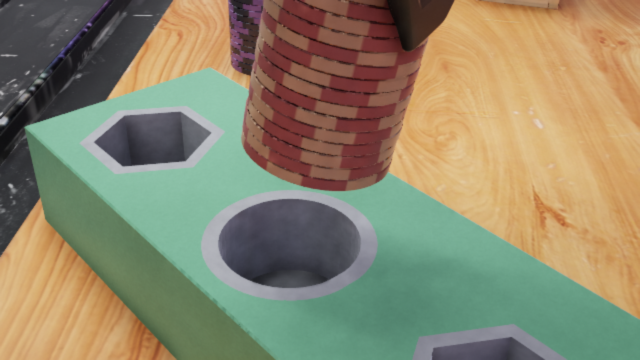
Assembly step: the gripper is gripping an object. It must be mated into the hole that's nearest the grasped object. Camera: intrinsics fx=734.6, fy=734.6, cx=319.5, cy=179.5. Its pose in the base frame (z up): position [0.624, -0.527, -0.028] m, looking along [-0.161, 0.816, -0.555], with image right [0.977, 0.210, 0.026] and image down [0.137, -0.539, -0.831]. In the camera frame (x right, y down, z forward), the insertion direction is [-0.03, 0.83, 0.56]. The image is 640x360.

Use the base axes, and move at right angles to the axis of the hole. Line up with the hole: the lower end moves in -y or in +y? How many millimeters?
1 mm -y
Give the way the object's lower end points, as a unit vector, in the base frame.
[-0.16, -0.06, -0.98]
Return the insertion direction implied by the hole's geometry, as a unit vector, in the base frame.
[0.00, 0.00, -1.00]
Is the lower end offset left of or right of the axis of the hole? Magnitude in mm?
7 mm right
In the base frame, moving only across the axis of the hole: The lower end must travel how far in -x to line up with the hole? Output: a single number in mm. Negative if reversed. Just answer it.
7
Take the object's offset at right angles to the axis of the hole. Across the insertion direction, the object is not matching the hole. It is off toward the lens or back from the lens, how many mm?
Toward the lens, 1 mm.
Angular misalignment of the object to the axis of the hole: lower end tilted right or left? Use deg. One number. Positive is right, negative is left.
-10
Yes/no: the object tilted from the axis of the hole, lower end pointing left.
yes
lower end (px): x=316, y=148
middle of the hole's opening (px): x=289, y=239
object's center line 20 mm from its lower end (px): x=332, y=79
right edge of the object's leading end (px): x=389, y=160
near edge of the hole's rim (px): x=288, y=288
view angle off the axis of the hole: 52°
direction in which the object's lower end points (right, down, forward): [-0.20, 0.83, 0.53]
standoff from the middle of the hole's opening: 31 mm
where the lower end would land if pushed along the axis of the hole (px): x=313, y=241
